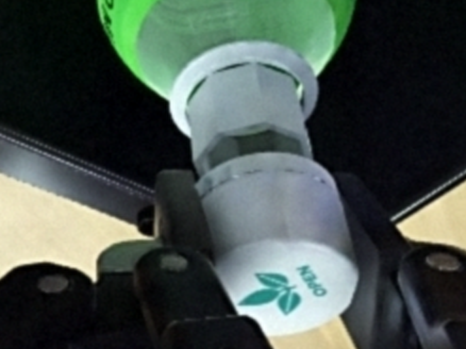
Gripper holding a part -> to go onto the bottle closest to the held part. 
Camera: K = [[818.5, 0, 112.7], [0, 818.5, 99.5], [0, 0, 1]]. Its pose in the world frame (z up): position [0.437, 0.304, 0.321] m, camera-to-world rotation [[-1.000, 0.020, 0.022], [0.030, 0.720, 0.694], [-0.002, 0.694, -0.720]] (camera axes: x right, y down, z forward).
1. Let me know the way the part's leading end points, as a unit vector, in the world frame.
[0.01, 0.04, -1.00]
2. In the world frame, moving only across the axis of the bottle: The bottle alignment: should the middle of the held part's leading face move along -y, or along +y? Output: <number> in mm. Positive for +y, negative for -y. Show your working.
Move right ≈ 0.0 mm, along [-0.98, -0.19, 0.00]
Move to the far side ≈ -2.9 mm, along [-0.19, 0.98, 0.00]
y: 0.0 × -0.19 + -2.9 × 0.98 = -2.8 mm
Answer: -2.8
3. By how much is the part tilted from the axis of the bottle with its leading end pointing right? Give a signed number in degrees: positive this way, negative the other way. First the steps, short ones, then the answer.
Leading end at (260, 203)
20 mm back along its center line: (276, 289)
If it were straight, that would be at (275, 291)
The difference has a component of 2.1 px right
At about 5.67 px/mm, that's 2.1 / 5.67 = 0.4 mm
Its tail end leans asin(0.4 / 20) = 1° that way, so its leading end points left
Answer: -1
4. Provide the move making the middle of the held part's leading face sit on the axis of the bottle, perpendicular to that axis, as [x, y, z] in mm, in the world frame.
[0.6, -2.9, 0.0]
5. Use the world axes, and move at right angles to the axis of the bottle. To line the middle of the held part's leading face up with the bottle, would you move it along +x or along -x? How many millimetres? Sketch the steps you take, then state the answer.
Move right ≈ 0.0 mm, along [-0.98, -0.19, 0.00]
Move to the far side ≈ -2.9 mm, along [-0.19, 0.98, 0.00]
x: 0.0 × -0.98 + -2.9 × -0.19 = 0.6 mm
Answer: +x, 0.6 mm
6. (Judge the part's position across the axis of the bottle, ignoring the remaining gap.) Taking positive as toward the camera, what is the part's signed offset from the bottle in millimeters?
-2.9 mm
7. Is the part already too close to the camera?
No
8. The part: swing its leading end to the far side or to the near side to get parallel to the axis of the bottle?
Near side
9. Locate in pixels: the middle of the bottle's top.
(254, 164)
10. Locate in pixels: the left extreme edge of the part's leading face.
(186, 215)
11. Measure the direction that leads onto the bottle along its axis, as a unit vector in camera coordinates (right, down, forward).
[0.00, -0.69, 0.72]
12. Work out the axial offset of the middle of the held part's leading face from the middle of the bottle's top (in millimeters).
7.7 mm
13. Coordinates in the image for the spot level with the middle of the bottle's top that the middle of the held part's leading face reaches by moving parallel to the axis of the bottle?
(255, 174)
